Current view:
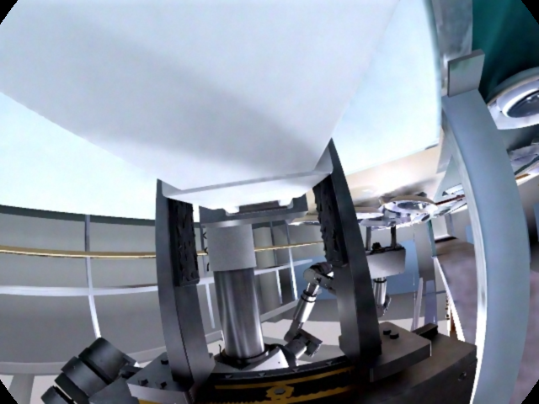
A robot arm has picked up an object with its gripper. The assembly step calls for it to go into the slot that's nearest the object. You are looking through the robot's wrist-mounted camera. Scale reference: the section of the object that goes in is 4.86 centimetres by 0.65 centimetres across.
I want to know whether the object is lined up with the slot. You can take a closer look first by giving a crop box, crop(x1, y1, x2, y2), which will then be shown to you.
crop(80, 0, 410, 330)
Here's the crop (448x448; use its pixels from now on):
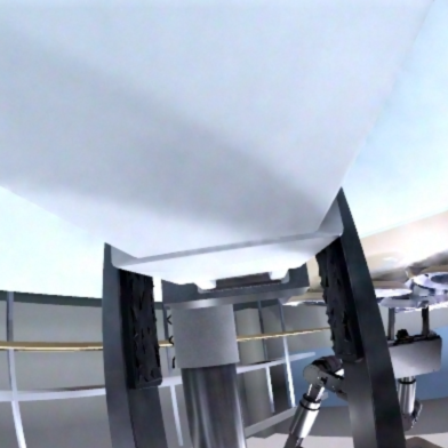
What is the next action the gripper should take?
Tilt the object's rear end 4° toward the top of the picture, pivoting on its leading end. Then push it straight in.
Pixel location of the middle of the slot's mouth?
[243, 281]
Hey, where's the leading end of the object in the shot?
[242, 278]
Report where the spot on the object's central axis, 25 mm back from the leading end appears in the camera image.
[239, 271]
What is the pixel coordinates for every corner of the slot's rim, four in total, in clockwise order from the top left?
[201, 280], [283, 270], [285, 282], [202, 292]
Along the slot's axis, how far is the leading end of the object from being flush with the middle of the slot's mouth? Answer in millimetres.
Unclear when looking along the axis: about 0 to 13 mm. A side view would help.
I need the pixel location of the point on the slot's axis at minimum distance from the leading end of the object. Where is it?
[242, 278]
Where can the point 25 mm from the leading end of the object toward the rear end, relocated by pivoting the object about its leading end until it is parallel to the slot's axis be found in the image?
[238, 267]
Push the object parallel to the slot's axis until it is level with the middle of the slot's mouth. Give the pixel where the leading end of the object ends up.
[243, 281]
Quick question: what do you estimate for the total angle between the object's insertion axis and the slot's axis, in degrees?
4
